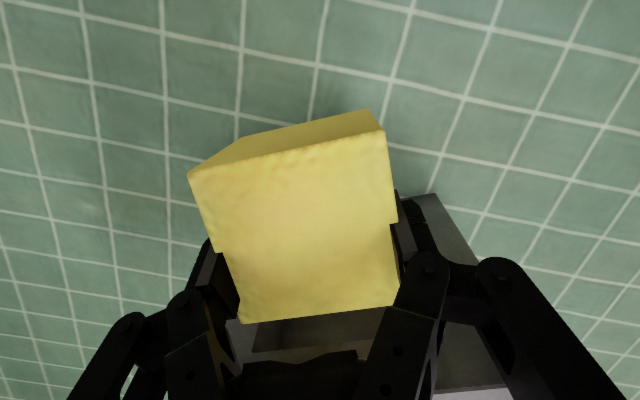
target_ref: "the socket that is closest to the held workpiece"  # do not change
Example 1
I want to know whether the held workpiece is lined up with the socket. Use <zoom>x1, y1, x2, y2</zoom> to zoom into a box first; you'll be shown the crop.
<zoom>140, 10, 530, 400</zoom>
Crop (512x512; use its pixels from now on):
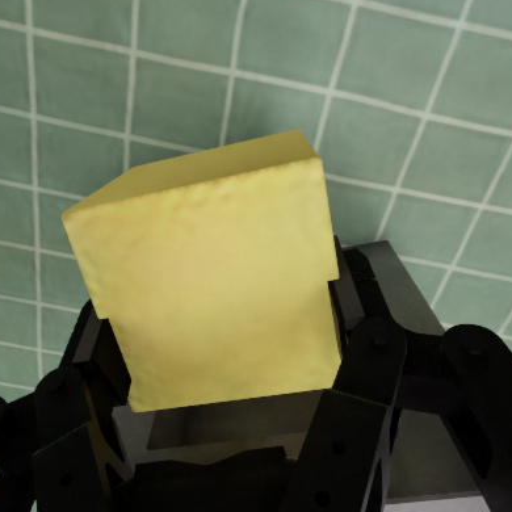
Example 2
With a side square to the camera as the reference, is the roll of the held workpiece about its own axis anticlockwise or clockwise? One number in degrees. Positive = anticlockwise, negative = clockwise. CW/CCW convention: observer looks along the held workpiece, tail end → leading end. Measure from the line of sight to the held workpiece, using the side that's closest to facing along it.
-10
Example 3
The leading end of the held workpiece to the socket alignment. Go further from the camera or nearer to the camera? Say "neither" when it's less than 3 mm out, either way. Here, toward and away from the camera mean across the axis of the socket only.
neither
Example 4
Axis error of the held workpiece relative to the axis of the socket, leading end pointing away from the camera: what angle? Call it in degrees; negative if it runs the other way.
-6
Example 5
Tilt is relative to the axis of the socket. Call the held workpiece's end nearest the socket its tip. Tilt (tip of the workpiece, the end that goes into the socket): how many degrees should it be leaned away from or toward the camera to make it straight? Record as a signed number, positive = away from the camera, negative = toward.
6°
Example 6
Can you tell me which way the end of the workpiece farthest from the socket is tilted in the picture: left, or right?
Right
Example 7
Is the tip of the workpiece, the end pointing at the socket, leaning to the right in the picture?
No
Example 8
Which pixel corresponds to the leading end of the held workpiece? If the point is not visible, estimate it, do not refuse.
[244, 340]
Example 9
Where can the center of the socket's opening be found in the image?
[251, 364]
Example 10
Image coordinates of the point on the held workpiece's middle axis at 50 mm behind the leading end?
[215, 219]
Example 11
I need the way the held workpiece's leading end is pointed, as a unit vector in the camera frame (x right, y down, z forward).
[0.21, 0.91, 0.35]
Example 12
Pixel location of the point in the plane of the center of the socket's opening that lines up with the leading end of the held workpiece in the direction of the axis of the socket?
[251, 366]
